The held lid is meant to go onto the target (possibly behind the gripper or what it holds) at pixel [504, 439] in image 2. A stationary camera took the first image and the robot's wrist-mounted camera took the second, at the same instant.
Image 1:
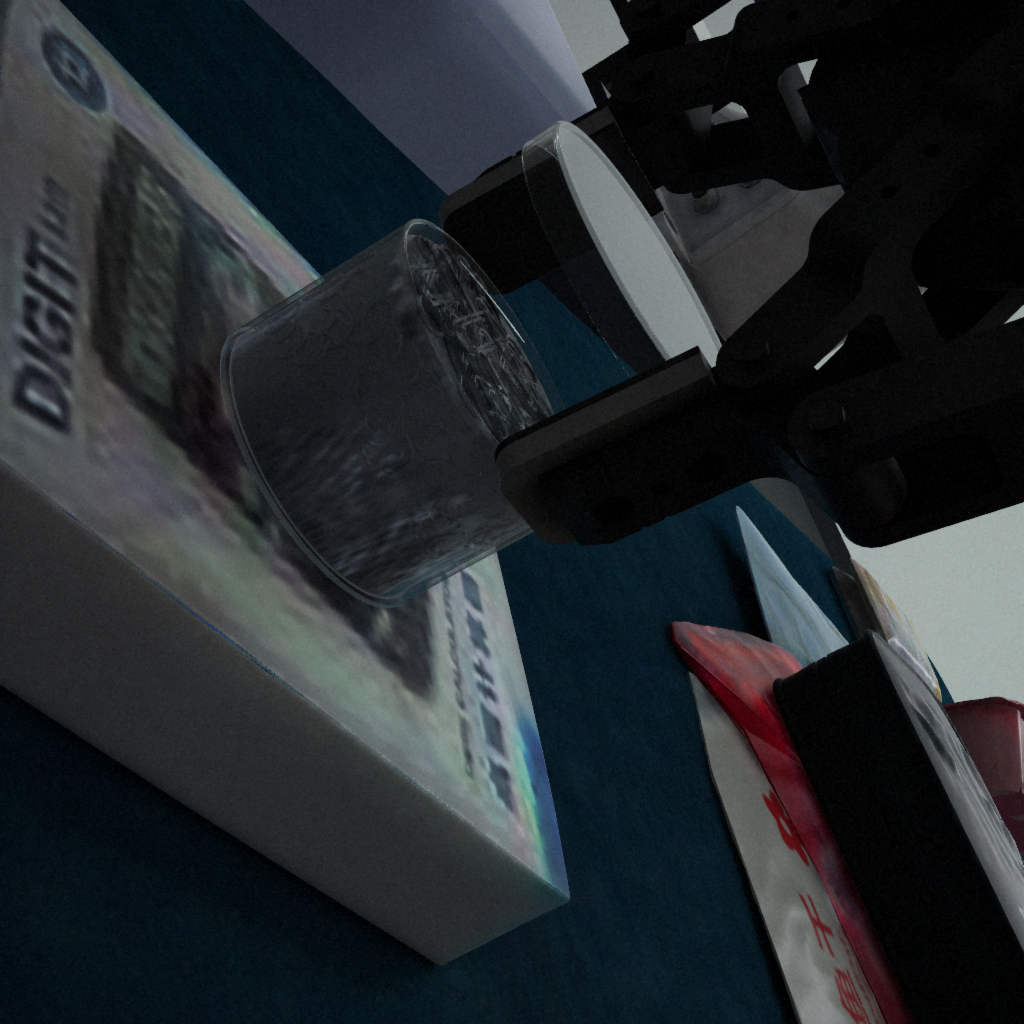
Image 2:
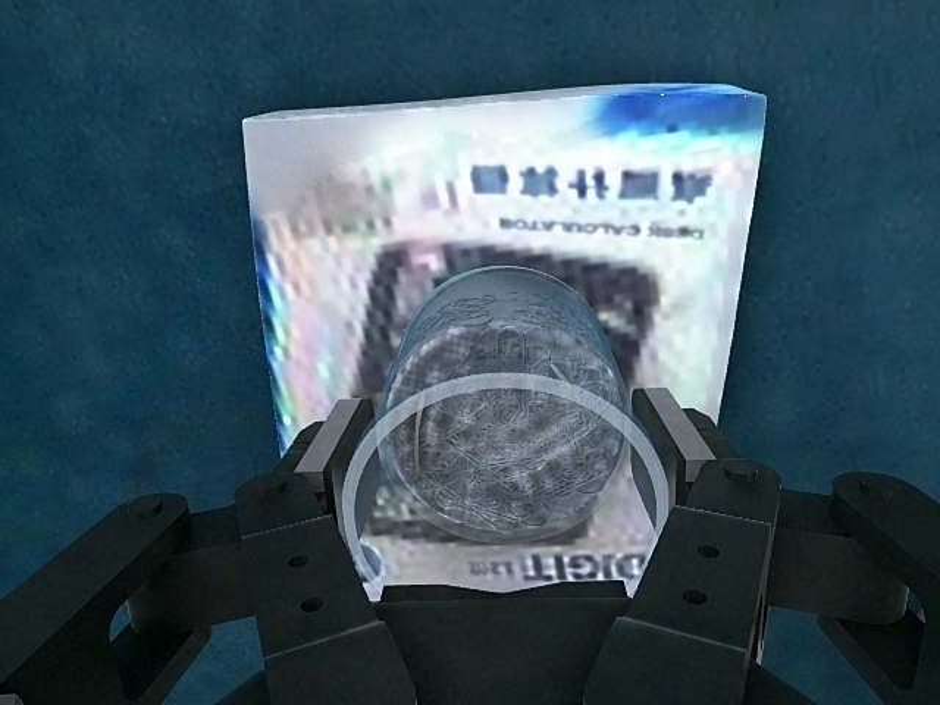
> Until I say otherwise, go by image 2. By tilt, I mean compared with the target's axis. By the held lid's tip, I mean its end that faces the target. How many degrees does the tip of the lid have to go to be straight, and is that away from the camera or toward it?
2°, away from the camera
